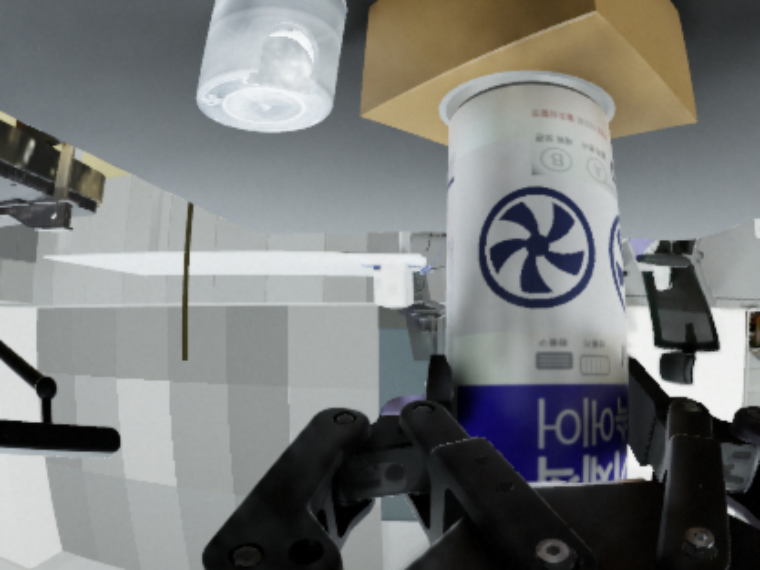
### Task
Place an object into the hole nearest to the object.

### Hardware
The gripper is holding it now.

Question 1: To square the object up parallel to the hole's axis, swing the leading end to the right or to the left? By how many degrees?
Right, 1 degree

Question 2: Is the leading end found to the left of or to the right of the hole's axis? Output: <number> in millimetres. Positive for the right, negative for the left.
0.3

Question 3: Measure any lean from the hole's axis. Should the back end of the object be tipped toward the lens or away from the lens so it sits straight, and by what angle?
Away from the lens, 9°

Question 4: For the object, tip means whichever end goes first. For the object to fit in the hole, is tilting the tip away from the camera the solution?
No

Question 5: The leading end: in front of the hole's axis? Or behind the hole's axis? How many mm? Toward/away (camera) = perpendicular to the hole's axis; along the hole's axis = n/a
In front, 1.1 mm

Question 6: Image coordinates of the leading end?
[528, 125]

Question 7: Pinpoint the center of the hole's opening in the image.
[527, 113]

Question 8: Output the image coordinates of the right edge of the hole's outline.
[607, 114]

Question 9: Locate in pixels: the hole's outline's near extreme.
[525, 74]

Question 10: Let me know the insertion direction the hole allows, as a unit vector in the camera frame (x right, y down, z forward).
[0.01, -1.00, 0.00]

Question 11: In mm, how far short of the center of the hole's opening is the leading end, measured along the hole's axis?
5.6 mm

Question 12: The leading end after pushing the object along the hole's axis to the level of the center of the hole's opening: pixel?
[527, 112]
